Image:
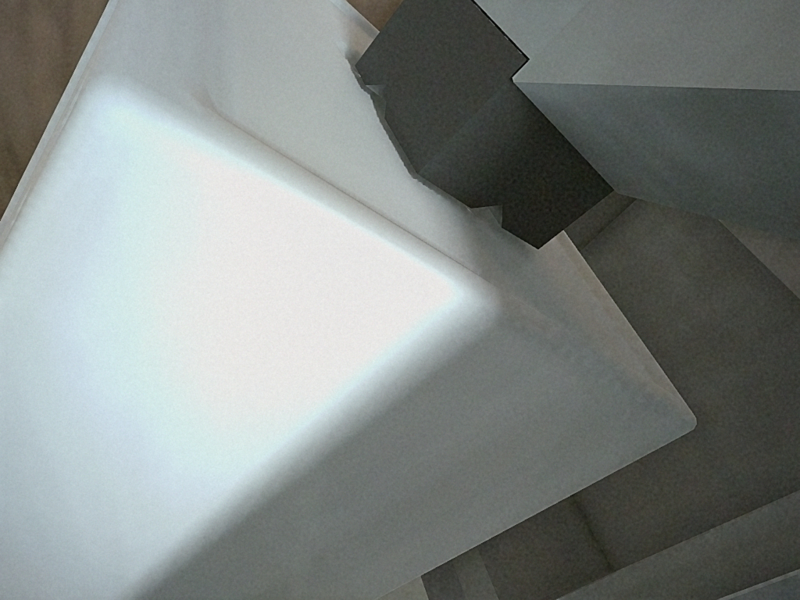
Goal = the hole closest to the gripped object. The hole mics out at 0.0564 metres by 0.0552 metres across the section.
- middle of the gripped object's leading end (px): (438, 363)
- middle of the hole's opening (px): (548, 358)
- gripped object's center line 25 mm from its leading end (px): (301, 308)
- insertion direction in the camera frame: [0.76, 0.12, 0.64]
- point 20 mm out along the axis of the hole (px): (456, 350)
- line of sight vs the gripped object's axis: 45°
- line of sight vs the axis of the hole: 33°
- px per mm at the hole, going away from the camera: 5.9
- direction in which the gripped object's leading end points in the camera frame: [0.70, 0.34, 0.62]
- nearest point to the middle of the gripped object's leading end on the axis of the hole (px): (500, 354)
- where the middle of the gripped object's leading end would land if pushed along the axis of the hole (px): (487, 366)
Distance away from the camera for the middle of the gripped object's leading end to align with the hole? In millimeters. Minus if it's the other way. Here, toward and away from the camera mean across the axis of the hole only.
-11.6
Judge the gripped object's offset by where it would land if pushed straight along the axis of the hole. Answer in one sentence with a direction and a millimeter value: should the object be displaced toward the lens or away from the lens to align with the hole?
It should be displaced 11.6 mm toward the lens.
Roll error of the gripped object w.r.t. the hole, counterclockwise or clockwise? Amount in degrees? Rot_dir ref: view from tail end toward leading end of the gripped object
0°
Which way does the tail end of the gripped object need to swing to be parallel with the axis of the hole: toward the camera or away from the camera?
away
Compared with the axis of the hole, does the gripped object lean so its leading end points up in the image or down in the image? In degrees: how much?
13° down
